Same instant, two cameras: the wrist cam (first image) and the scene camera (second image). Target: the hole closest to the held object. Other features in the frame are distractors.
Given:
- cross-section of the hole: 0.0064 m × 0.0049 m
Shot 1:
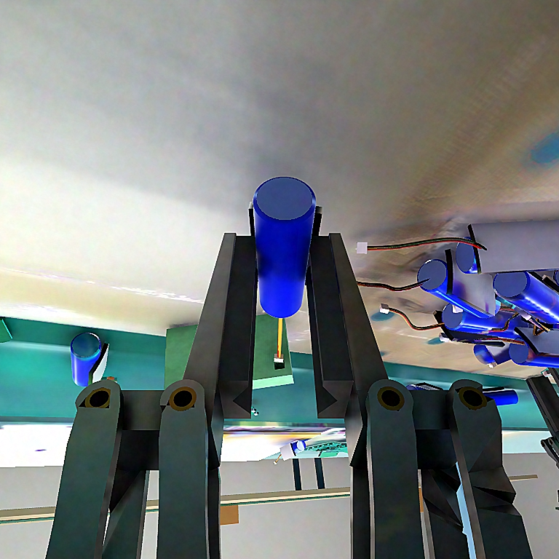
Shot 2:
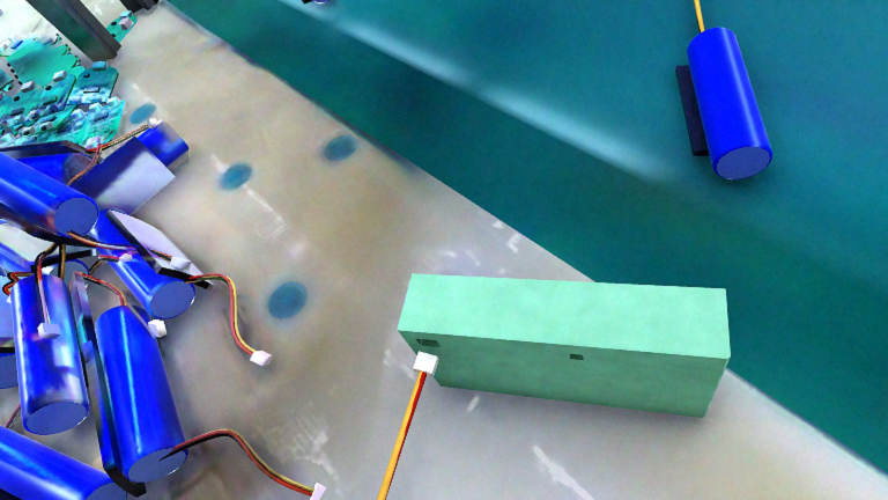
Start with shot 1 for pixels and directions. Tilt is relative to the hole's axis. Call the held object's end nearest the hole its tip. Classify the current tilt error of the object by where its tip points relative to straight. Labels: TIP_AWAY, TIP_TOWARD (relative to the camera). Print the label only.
TIP_AWAY
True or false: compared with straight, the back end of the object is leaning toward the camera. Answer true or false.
true
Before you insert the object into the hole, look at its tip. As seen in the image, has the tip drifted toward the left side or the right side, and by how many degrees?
The left side, 6 degrees
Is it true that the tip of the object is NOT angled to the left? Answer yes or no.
no
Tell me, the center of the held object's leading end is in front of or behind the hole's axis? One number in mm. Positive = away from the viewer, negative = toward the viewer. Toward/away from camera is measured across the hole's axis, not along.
2.9
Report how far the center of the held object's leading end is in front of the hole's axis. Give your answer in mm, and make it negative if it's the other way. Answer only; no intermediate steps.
-2.9
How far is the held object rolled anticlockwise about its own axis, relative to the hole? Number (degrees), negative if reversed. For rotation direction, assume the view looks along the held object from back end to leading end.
-10
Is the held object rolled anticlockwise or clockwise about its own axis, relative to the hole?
Clockwise
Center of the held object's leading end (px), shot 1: [278, 359]
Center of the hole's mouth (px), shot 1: [279, 365]
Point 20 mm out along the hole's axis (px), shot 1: [276, 354]
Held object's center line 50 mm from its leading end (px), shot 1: [279, 327]
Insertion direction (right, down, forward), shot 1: [0.10, 0.52, 0.85]
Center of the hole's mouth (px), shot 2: [428, 343]
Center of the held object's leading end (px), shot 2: [429, 355]
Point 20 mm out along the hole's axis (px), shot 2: [411, 414]
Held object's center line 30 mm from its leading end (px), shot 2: [390, 463]
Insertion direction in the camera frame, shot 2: [0.20, -0.84, 0.51]
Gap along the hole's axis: 2.4 mm
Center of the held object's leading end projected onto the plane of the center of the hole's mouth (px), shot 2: [431, 347]
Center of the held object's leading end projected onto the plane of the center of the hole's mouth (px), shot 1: [279, 360]
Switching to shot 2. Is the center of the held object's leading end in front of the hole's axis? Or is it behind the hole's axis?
Behind
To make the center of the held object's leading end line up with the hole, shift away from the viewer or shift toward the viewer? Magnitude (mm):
Toward, 2.8 mm
